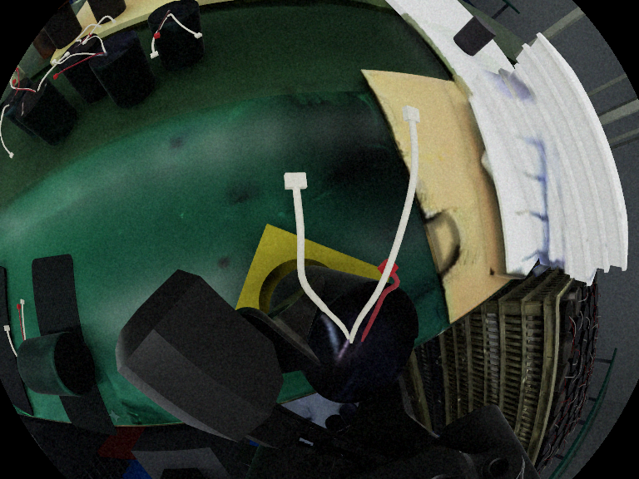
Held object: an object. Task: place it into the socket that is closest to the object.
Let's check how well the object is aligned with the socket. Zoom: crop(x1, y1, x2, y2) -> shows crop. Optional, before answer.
crop(220, 200, 470, 450)
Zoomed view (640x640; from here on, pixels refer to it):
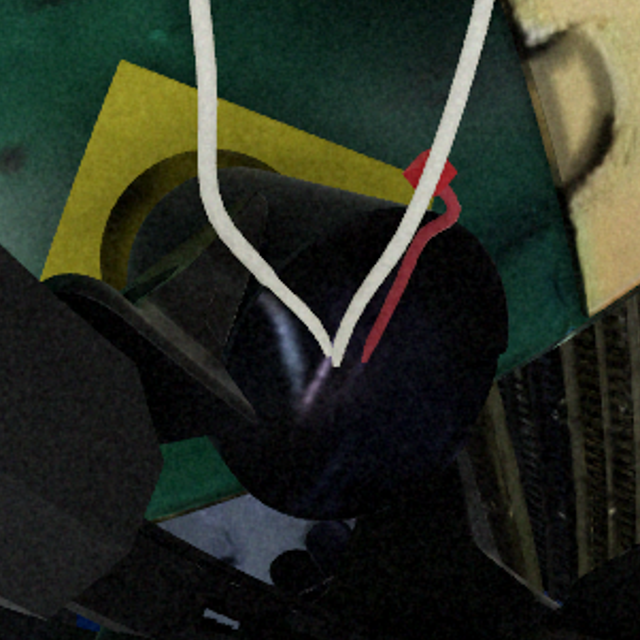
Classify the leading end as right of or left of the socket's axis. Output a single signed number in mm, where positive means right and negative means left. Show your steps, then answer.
Leading end at [231, 273], socket at [212, 260]
Gap along the axis ≈ 9.0 mm
Pushed straight in, it lands at [226, 269]
Its miss has a component of 13.6 px right
Scale that way ≈ 2.66 px/mm
Offset = 13.6 / 2.66 = 5.1 mm
Answer: 5.1
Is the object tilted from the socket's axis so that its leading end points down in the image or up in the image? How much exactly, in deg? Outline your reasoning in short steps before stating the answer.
Leading end at [231, 273]
50 mm back along its center line: [289, 314]
If it were straight, that would be at [268, 300]
The difference has a component of 15.9 px down in the image
At about 3.43 px/mm, that's 15.9 / 3.43 = 4.6 mm
Its rear end leans asin(4.6 / 50) = 5° that way, so its leading end points up in the image
Answer: up, 5°
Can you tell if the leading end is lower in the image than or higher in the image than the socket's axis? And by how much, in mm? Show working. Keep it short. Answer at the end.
Leading end at [231, 273], socket at [212, 260]
Gap along the axis ≈ 9.0 mm
Pushed straight in, it lands at [226, 269]
Its miss has a component of 9.1 px down in the image
Scale that way ≈ 2.65 px/mm
Offset = 9.1 / 2.65 = 3.4 mm
Answer: lower, 3.4 mm
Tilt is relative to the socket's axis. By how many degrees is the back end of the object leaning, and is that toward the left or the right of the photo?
7°, toward the right.
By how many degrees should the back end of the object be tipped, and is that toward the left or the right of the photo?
7°, toward the left.
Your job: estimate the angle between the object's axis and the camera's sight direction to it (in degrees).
24°
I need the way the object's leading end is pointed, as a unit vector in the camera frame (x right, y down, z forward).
[-0.37, 0.02, 0.93]
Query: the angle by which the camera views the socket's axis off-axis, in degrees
13°
